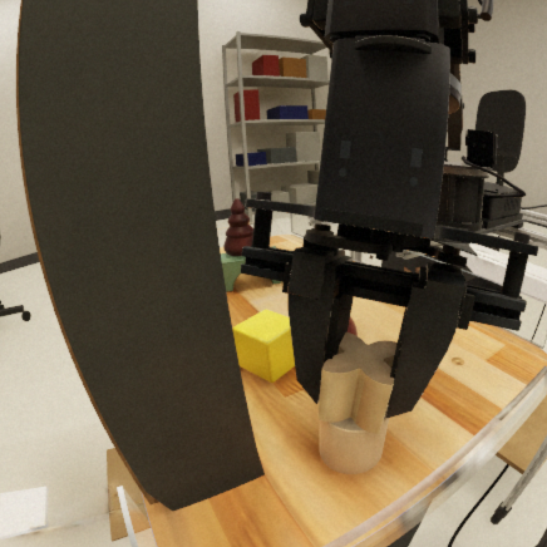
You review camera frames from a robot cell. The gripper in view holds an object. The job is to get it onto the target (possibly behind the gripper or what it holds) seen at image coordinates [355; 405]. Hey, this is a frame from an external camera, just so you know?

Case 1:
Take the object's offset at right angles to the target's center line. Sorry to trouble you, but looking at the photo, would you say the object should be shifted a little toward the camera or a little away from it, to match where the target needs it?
away

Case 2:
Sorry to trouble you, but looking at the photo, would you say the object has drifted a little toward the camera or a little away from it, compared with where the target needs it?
toward

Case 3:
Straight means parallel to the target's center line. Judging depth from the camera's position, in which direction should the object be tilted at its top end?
Away from the camera's position

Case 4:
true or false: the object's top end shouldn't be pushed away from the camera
false

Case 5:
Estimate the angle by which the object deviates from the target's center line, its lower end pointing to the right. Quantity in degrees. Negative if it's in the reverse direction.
-4

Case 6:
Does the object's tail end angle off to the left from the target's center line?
no

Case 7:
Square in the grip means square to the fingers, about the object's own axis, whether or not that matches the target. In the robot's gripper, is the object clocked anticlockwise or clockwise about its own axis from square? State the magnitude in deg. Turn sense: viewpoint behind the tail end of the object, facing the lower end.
anticlockwise, 2°
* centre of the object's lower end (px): (354, 405)
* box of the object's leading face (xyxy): [316, 378, 388, 434]
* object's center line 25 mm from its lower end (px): (363, 356)
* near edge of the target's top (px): (352, 431)
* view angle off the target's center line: 46°
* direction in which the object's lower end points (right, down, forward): [-0.02, 0.89, 0.46]
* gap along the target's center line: 1.8 mm
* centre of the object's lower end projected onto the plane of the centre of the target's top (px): (354, 408)
